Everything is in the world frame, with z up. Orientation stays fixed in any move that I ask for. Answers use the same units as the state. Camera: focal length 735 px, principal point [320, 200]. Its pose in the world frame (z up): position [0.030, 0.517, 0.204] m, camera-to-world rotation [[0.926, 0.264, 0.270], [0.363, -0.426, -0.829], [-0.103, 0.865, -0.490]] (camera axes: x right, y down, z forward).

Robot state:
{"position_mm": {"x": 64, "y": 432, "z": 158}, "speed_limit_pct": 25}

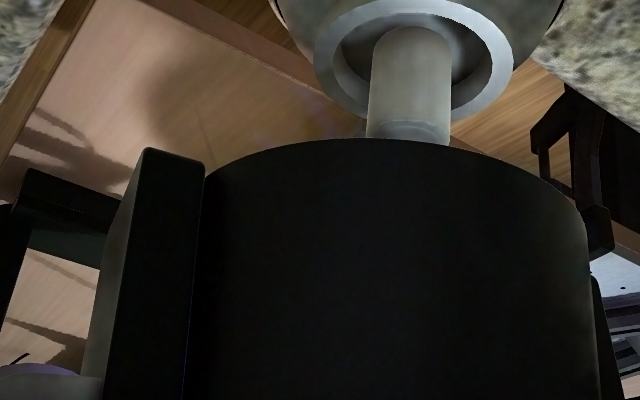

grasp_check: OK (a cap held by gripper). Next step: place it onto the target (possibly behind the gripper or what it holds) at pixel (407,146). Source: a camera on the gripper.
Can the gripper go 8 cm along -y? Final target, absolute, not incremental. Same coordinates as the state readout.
{"x": 64, "y": 352, "z": 158}
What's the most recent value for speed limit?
25%
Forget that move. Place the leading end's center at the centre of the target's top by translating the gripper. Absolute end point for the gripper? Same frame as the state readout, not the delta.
{"x": 67, "y": 433, "z": 142}
